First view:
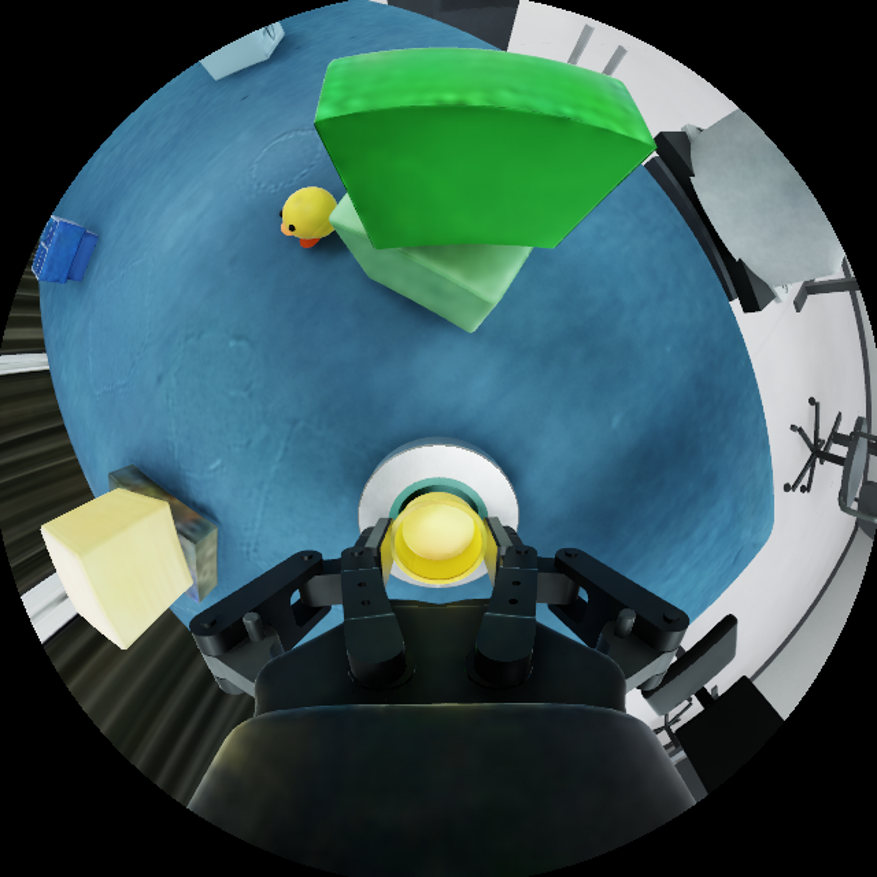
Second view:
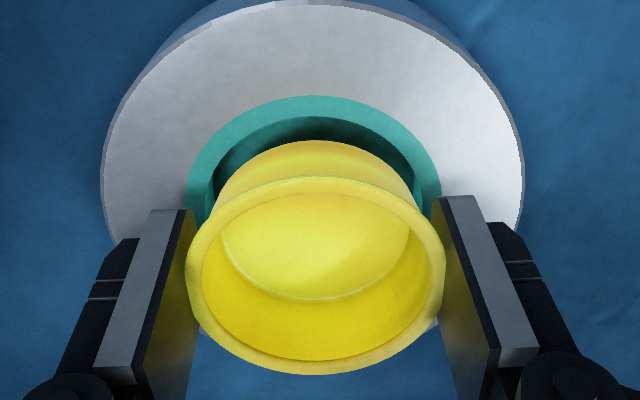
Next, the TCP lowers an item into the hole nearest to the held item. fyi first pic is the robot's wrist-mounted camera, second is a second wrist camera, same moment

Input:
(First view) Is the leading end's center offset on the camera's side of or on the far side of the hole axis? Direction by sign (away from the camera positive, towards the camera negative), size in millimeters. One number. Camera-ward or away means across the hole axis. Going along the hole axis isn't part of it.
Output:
0
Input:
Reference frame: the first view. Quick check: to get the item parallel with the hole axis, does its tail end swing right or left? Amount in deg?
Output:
0 degrees
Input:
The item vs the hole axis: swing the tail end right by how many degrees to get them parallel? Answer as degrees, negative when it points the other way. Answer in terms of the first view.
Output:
0
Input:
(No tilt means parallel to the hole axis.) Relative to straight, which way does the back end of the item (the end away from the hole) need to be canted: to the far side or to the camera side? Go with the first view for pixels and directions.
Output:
Far side
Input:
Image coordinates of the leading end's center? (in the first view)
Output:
(438, 528)
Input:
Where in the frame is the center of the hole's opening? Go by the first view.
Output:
(438, 524)
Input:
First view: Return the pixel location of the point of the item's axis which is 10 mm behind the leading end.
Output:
(438, 536)
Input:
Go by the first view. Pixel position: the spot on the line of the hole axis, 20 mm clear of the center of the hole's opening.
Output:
(439, 543)
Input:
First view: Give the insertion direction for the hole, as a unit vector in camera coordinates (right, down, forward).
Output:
[-0.01, -0.19, 0.98]
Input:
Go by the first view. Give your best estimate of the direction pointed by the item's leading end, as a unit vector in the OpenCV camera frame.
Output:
[-0.01, -0.15, 0.99]
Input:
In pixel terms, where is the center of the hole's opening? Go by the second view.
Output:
(313, 216)
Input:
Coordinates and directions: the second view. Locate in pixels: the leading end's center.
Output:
(315, 227)
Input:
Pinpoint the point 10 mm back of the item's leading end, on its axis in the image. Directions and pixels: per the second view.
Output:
(315, 258)
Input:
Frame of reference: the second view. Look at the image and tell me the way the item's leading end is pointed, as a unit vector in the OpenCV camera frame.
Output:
[-0.02, -0.56, 0.83]
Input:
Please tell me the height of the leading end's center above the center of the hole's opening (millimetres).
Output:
4
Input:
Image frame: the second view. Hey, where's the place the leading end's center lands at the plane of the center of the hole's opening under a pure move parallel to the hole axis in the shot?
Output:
(315, 216)
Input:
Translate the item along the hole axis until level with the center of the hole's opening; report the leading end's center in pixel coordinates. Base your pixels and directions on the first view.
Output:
(438, 524)
